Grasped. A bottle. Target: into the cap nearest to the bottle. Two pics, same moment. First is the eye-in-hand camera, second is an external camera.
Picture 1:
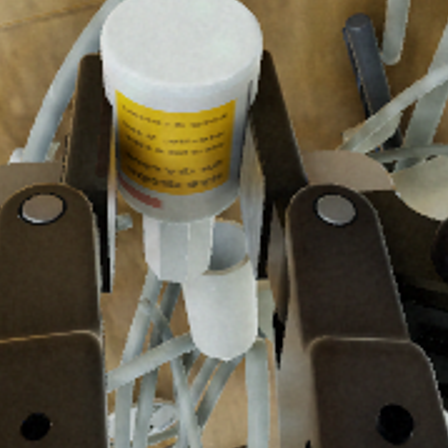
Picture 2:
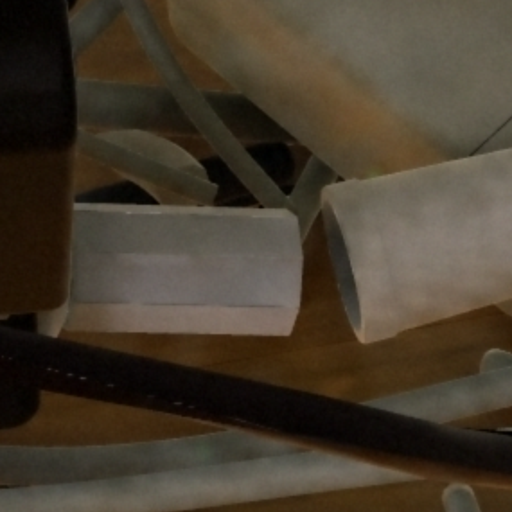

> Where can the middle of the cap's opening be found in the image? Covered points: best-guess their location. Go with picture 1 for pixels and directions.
(214, 245)
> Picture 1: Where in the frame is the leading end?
(178, 253)
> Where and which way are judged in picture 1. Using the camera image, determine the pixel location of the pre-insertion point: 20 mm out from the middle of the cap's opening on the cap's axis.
(206, 178)
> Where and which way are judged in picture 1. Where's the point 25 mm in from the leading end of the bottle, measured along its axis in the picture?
(179, 184)
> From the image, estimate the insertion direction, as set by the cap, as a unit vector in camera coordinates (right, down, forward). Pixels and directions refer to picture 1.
[0.10, 0.88, 0.46]
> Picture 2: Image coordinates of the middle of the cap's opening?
(342, 265)
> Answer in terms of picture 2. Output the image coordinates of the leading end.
(288, 272)
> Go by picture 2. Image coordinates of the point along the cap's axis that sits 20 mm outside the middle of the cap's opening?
(180, 307)
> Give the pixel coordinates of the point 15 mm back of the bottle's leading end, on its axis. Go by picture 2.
(161, 268)
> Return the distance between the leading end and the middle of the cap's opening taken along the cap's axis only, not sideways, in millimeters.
7.9
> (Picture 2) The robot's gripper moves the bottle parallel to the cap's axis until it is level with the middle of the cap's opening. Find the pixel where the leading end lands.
(353, 255)
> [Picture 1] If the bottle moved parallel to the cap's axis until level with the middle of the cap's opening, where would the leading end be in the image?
(182, 279)
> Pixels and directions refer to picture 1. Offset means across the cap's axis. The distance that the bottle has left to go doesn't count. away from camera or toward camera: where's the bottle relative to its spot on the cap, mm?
toward camera, 9.2 mm
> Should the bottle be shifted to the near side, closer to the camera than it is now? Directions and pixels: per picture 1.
No
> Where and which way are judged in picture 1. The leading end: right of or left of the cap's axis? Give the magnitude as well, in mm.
8.4 mm left
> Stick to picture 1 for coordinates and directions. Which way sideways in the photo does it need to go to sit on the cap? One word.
right
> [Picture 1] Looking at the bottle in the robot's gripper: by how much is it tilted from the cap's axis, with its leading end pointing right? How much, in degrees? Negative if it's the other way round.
-6
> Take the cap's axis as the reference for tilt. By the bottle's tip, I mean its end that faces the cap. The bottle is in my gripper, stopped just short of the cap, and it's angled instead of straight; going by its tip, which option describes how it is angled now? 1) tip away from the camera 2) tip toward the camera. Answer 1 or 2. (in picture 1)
1
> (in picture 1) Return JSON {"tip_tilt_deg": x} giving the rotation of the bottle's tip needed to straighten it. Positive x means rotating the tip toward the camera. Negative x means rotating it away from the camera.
{"tip_tilt_deg": 16}
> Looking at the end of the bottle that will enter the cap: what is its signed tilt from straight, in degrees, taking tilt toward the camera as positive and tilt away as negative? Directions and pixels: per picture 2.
-7°
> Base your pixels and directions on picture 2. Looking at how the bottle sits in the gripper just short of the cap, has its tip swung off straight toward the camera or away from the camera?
Its tip has swung 7° away from the camera.
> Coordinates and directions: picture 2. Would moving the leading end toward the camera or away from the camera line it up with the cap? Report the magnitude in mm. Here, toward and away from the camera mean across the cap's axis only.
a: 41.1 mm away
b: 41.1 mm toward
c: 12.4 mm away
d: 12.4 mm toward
c
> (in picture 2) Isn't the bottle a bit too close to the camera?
Yes
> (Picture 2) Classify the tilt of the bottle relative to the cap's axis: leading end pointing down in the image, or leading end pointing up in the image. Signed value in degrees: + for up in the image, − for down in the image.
-15
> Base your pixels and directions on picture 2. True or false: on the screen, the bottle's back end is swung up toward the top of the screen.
True
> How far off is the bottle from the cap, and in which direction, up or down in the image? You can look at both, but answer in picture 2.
0.9 mm up
